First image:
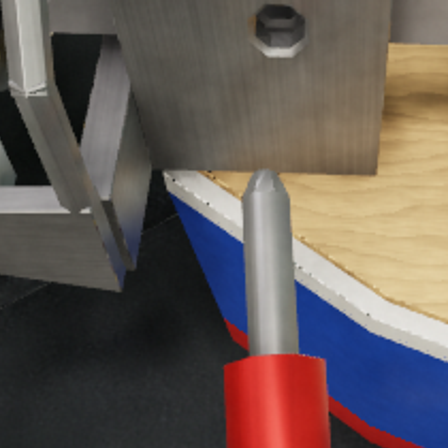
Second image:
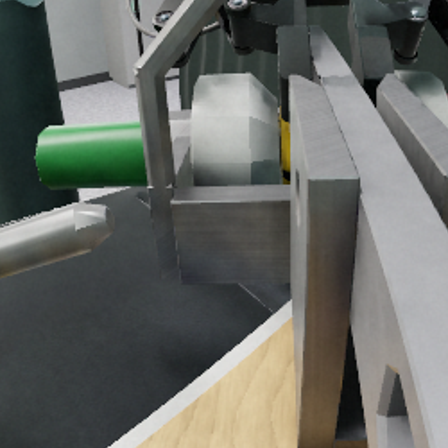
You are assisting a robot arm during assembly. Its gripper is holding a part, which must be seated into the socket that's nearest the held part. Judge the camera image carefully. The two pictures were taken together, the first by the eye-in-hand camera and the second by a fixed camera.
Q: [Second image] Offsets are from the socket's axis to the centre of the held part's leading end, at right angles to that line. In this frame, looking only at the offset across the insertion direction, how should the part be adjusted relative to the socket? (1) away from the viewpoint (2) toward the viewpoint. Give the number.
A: 2
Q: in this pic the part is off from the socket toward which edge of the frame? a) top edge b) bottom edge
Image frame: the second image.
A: b
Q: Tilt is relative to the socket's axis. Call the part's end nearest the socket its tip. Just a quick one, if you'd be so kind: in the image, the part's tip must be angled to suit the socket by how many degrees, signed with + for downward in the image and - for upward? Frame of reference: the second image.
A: +15.7°
